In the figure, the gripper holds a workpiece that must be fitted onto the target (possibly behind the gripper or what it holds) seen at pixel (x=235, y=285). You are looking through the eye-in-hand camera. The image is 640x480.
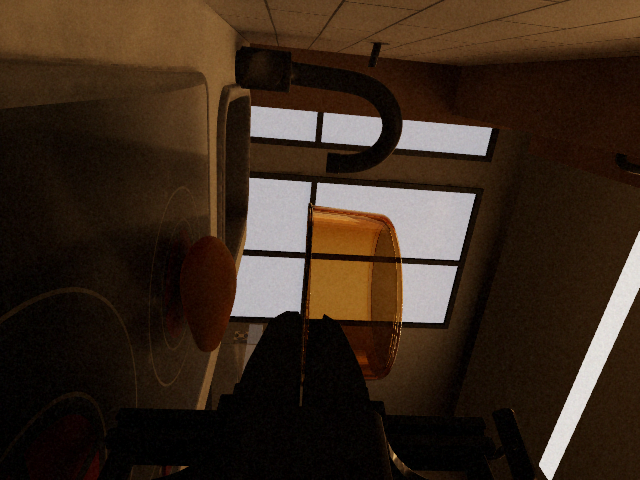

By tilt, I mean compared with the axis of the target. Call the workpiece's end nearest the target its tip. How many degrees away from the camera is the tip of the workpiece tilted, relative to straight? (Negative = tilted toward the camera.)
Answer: 4°

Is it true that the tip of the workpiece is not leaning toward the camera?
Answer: Yes

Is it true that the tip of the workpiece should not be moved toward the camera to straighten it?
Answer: No

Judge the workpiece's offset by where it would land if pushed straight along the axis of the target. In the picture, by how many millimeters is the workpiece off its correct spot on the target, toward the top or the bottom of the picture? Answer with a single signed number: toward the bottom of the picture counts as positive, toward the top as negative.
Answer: +2 mm

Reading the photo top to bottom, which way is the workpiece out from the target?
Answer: Toward the bottom

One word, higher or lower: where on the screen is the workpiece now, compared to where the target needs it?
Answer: lower
